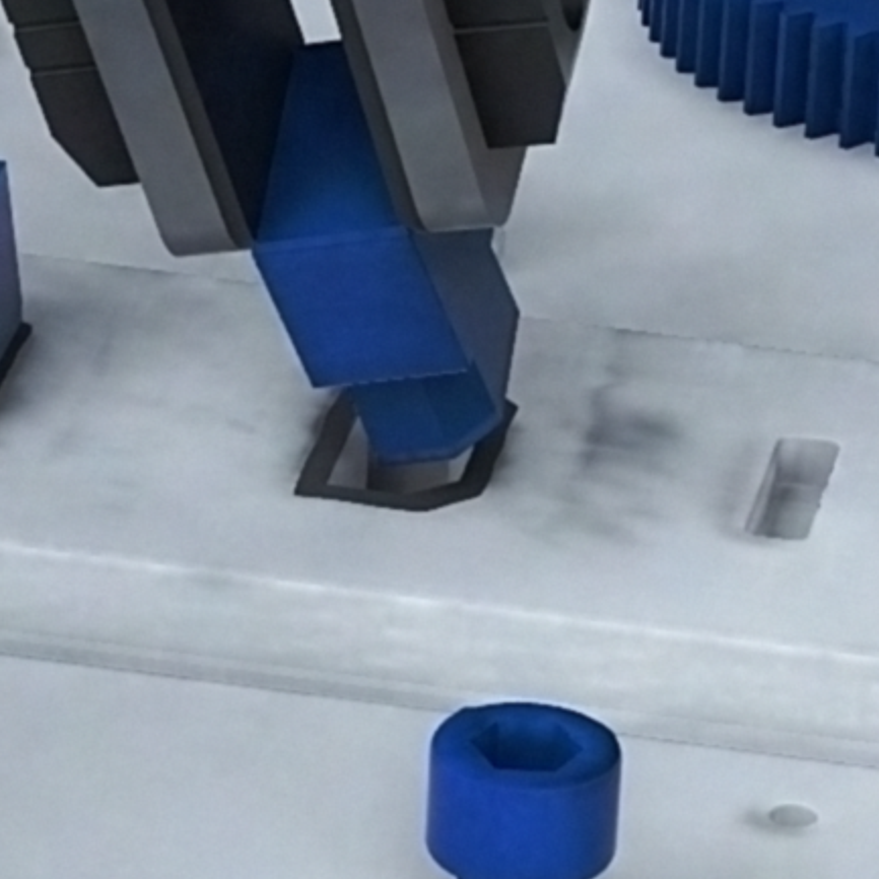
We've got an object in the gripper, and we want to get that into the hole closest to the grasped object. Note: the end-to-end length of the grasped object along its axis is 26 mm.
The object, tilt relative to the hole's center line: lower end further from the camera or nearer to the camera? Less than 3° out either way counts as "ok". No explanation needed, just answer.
Further

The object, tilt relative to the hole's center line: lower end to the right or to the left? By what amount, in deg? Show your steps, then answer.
Lower end at (453,373)
20 mm back along its center line: (371,188)
If it were straight, that would be at (466,127)
The difference has a component of 91.6 px to the left
At about 13.78 px/mm, that's 91.6 / 13.78 = 6.6 mm
Its top leans asin(6.6 / 20) = 19° that way, so its lower end points to the right
=> 19° right

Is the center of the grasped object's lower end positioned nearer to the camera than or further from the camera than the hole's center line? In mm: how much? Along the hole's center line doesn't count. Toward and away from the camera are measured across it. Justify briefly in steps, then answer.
Lower end at (453,373), hole at (410,439)
Gap along the axis ≈ 7.3 mm
Pushed straight in, it lands at (449,461)
Its miss has a component of 20.4 px nearer to the camera
Scale that way ≈ 5.96 px/mm
Offset = 20.4 / 5.96 = 3.4 mm
=> 3.4 mm nearer
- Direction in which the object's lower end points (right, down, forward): [0.26, 0.65, 0.72]
